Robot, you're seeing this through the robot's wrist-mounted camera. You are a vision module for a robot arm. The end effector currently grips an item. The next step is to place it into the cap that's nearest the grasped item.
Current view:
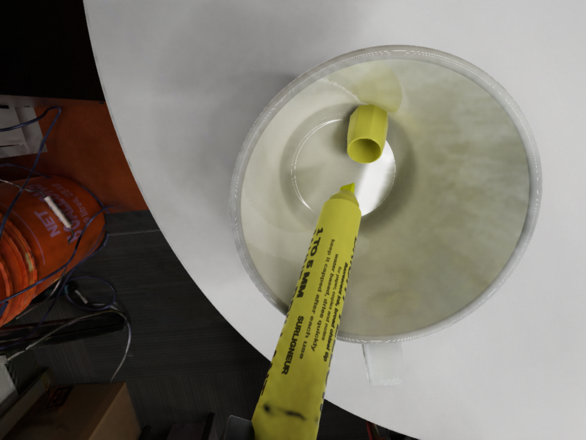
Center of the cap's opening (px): (364, 151)
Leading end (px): (350, 183)
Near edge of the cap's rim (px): (366, 138)
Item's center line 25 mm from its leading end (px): (338, 229)
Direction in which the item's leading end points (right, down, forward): [0.29, -0.77, 0.56]
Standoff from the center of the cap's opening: 2.1 cm
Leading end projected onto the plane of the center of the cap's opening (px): (356, 150)
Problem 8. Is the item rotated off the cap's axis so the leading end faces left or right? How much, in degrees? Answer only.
Right, 3°
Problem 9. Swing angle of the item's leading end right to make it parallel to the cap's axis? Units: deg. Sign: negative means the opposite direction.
-3
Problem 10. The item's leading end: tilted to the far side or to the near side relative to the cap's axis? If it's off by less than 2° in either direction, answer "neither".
neither
